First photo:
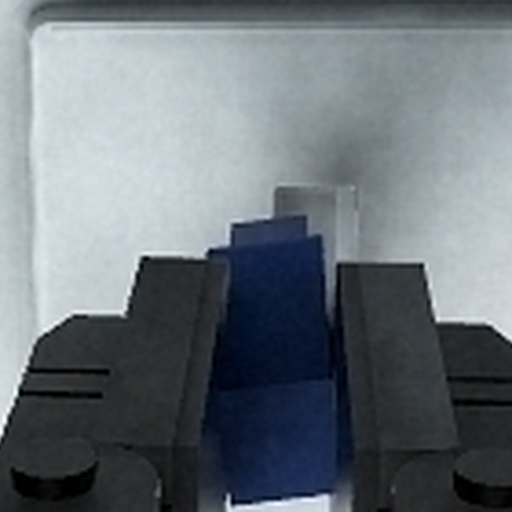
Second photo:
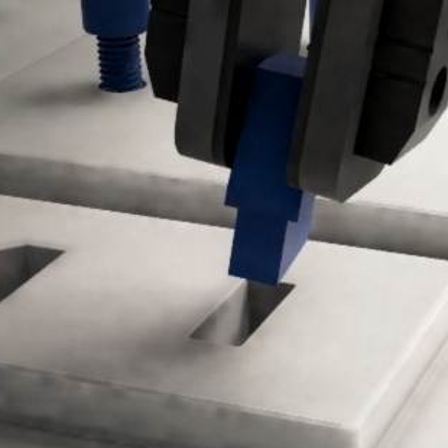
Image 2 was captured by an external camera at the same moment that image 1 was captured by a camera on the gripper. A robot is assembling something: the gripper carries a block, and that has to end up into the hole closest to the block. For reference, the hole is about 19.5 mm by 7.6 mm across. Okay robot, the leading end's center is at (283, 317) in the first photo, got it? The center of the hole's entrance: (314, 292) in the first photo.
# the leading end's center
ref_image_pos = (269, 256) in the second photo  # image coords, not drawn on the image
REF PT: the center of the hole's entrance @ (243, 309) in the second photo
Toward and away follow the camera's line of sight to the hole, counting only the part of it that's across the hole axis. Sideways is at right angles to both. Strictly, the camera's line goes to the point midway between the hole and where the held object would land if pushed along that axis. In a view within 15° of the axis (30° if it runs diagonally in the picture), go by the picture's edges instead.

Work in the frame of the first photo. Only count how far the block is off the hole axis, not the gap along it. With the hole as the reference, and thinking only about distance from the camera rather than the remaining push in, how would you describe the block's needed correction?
Further from the camera

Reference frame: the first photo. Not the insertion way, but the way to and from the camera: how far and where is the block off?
2.2 mm too close to the camera

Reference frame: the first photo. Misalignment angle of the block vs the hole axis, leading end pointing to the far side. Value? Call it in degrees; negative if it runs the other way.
-1

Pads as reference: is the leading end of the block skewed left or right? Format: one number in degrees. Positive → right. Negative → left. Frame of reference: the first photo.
0

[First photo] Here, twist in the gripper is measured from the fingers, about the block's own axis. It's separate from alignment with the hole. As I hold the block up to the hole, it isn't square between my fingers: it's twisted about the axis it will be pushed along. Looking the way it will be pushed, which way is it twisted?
Counterclockwise

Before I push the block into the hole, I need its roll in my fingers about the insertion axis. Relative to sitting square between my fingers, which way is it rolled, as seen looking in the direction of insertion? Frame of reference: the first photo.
Counterclockwise

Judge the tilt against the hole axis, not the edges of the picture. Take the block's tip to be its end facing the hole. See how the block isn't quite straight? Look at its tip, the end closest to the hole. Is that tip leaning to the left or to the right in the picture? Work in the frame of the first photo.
Right

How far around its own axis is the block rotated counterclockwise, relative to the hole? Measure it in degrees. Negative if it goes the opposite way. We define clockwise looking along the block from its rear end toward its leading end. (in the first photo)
9

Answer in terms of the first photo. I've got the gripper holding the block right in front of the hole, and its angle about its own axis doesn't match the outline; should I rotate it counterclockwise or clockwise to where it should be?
Rotate it 9° clockwise.
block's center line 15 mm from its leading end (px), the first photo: (281, 385)
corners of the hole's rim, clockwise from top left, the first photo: (273, 187), (356, 185), (353, 392), (272, 395)
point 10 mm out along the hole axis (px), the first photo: (332, 321)
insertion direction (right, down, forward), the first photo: [-0.20, -0.29, 0.94]
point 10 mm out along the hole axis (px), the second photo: (240, 242)
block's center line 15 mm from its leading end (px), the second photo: (286, 149)
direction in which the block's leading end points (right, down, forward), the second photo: [-0.19, 0.90, 0.40]
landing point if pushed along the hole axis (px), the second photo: (271, 314)
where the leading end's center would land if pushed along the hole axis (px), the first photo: (269, 291)
